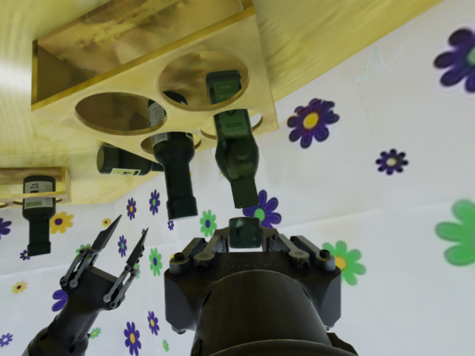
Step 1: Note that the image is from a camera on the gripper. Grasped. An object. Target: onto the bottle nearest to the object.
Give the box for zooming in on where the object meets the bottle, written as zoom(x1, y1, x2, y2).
zoom(230, 170, 330, 270)
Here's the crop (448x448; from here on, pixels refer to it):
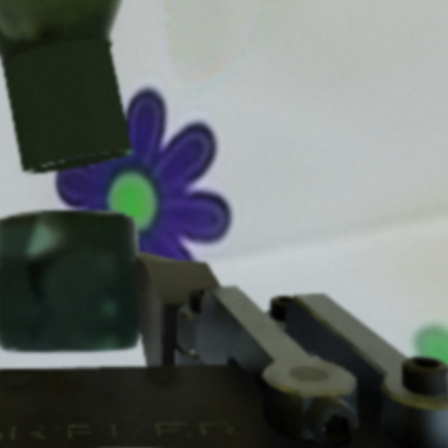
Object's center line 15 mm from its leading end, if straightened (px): x=78, y=283
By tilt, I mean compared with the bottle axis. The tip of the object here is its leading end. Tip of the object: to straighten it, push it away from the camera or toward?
Toward
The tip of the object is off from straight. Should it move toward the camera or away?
toward
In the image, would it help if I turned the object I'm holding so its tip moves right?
No
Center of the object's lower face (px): x=65, y=215
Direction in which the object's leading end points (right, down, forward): [-0.02, -0.96, 0.27]
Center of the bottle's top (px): x=79, y=162
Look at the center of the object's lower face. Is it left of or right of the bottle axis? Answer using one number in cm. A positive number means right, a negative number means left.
-0.5
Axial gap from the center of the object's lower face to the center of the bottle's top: 1.1 cm
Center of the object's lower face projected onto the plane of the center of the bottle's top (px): x=55, y=167
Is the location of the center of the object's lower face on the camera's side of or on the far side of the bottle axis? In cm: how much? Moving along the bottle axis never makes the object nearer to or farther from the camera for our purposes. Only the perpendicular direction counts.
Unclear from this view: somewhere between 0.3 cm to the camera's side and 1.9 cm to the far side. I'd look again from closer, or from another side.
